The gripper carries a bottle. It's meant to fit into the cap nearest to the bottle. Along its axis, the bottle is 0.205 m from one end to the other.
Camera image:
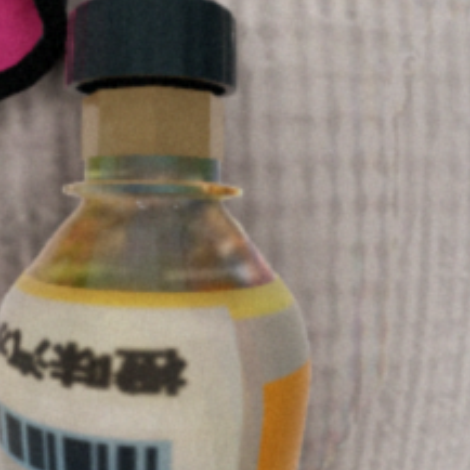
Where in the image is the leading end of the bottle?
(153, 99)

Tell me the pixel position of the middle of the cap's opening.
(151, 89)

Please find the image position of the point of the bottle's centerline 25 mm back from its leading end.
(151, 231)

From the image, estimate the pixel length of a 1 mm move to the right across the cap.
5.4

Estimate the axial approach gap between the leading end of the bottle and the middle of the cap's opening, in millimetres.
1.9 mm

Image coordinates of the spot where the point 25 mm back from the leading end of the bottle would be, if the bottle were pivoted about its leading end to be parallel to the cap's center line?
(151, 231)

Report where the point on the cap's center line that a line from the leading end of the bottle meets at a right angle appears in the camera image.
(151, 99)

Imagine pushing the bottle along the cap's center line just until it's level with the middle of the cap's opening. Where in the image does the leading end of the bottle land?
(153, 89)

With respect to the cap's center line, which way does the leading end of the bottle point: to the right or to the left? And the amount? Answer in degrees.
0°

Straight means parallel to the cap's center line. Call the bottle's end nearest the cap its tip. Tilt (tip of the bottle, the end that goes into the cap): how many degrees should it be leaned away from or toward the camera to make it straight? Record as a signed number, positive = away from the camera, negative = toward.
-2°

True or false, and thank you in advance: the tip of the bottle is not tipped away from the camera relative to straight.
False

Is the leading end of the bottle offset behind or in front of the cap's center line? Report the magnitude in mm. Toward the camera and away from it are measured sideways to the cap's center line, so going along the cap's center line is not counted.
Can't tell exactly from this view: probably between 5.0 mm in front and 6.0 mm behind. A closer look or another angle would help.

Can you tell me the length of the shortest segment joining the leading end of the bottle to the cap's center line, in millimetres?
0.4 mm
